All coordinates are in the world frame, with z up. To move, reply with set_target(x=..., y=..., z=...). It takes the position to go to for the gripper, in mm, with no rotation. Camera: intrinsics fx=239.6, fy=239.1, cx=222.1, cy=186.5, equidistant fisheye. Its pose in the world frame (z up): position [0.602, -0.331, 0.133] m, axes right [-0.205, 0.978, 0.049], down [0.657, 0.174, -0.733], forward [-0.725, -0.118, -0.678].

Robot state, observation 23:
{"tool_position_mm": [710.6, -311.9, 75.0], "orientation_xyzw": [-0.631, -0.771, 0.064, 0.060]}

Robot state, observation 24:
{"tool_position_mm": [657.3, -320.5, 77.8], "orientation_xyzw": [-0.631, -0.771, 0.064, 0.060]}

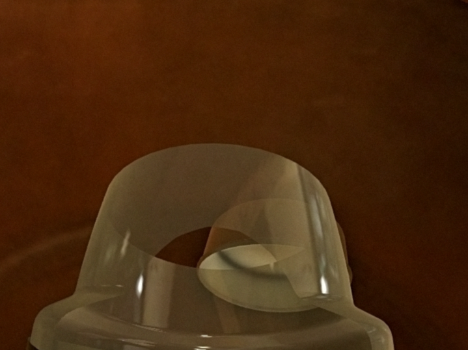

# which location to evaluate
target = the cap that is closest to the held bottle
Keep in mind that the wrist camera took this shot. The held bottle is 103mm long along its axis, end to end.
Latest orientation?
[-0.631, -0.771, 0.064, 0.060]
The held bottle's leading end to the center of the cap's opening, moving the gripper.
set_target(x=652.6, y=-305.9, z=51.7)
